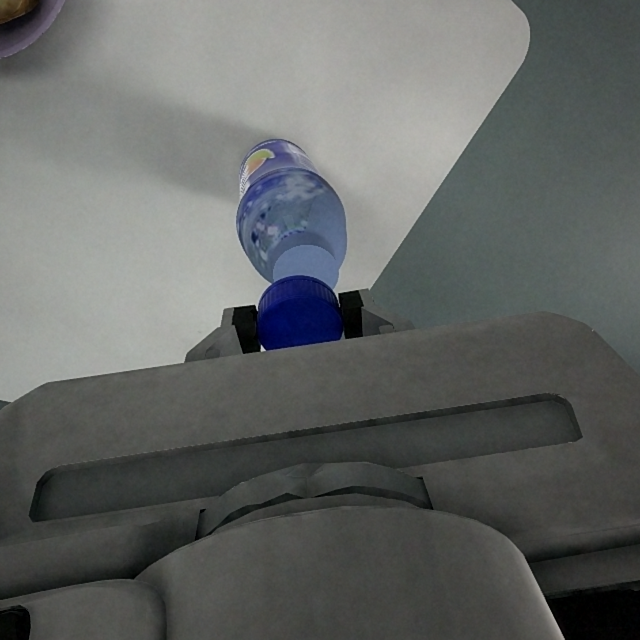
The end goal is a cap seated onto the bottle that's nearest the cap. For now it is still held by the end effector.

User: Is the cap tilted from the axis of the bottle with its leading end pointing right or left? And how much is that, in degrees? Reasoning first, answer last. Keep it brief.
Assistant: Leading end at (298, 310)
10 mm back along its center line: (300, 322)
If it were straight, that would be at (301, 322)
The difference has a component of 1.1 px left
At about 2.1 px/mm, that's 1.1 / 2.1 = 0.5 mm
Its back end leans asin(0.5 / 10) = 3° that way, so its leading end points right
So: Right, 3 deg
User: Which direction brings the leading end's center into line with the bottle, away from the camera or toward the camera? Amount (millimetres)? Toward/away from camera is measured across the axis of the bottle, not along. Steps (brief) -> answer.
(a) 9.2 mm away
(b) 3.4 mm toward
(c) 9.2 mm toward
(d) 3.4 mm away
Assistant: Leading end at (298, 310), bottle at (306, 275)
Gap along the axis ≈ 17.2 mm
Pushed straight on, it lands at (295, 293)
Its miss has a component of 15.1 px away from the camera
Scale that way ≈ 1.65 px/mm
Offset = 15.1 / 1.65 = 9.2 mm
So: c
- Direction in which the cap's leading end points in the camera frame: [-0.11, -0.57, 0.81]
